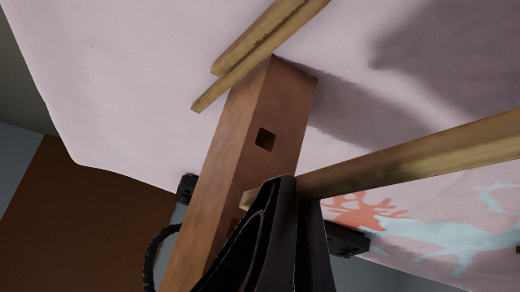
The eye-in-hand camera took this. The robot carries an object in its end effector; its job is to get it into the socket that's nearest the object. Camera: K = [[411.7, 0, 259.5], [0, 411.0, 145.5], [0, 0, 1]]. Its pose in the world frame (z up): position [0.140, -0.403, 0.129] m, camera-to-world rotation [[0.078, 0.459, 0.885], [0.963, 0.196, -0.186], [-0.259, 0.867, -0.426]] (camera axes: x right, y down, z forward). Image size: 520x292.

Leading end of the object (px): (247, 202)
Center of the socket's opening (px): (238, 231)
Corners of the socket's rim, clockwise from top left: (232, 216), (251, 224), (245, 246), (225, 238)
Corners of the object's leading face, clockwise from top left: (243, 191), (257, 198), (251, 214), (237, 207)
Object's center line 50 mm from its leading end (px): (335, 180)
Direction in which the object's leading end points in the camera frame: [-0.50, 0.24, 0.83]
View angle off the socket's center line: 28 deg
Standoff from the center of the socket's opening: 17.4 mm
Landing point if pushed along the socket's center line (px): (227, 209)

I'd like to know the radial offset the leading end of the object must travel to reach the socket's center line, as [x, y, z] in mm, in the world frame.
[4.6, 6.4, 6.8]

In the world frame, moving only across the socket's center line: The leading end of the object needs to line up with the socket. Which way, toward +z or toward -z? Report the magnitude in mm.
+z, 6.8 mm

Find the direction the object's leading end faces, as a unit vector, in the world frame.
[0.81, -0.59, -0.02]

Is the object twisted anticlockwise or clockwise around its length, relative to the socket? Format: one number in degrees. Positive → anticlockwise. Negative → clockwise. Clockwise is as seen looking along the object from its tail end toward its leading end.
-3

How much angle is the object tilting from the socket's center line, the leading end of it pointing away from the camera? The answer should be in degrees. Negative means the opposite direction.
0

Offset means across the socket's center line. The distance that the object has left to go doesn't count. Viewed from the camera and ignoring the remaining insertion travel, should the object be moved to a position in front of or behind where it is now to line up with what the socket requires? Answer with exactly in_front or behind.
behind

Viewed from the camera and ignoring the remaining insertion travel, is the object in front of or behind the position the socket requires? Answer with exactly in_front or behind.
in_front

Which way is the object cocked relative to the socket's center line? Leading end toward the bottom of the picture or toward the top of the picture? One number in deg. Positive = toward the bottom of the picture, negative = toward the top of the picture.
-1

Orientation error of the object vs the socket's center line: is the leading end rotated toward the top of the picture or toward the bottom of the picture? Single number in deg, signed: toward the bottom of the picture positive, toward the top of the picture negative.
-1
